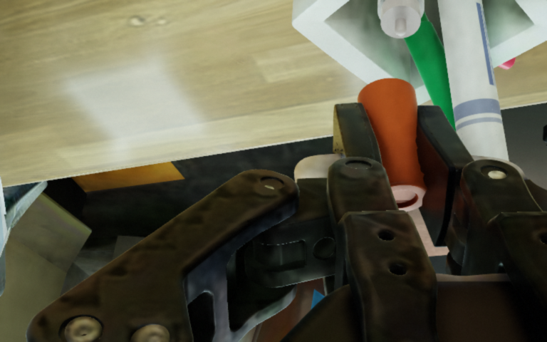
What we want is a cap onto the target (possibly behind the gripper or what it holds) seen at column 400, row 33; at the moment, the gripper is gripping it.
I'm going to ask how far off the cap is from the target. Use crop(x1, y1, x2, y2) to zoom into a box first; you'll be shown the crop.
crop(270, 0, 520, 250)
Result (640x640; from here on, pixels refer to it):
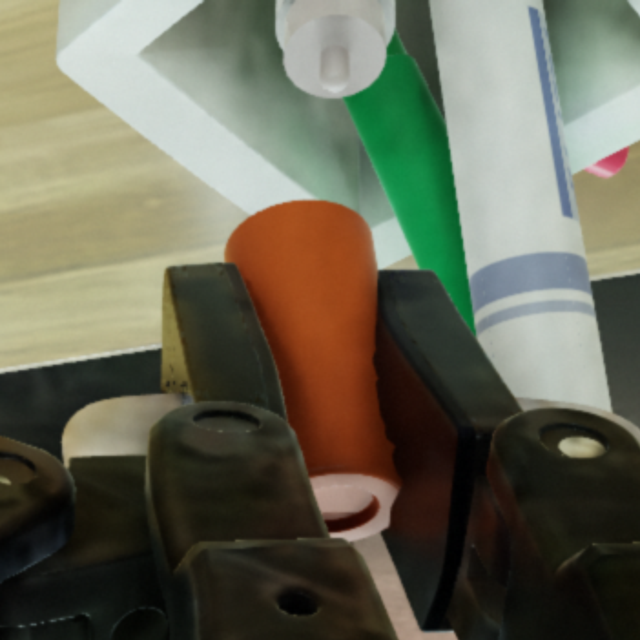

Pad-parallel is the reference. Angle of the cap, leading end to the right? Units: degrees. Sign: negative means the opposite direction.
-0.3

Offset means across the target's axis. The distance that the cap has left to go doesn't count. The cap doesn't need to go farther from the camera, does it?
Yes, it does.

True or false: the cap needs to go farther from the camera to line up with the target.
True

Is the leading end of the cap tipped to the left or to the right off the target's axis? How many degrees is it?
Left, 4.6°

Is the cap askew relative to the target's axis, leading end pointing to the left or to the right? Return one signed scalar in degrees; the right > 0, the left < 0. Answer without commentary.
-4.6

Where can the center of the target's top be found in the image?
x=335, y=86

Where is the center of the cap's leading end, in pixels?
x=297, y=247

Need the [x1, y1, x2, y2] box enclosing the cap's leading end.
[224, 197, 372, 293]

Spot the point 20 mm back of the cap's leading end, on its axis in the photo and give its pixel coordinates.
x=318, y=400

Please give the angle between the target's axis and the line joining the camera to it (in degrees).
44.9°

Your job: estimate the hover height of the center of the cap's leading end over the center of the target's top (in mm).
25.6 mm

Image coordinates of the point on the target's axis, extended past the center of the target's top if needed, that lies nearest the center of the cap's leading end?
x=343, y=256

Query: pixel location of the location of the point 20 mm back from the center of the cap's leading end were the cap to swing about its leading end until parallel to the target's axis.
x=302, y=400

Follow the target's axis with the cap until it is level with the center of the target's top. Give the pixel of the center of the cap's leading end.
x=292, y=77
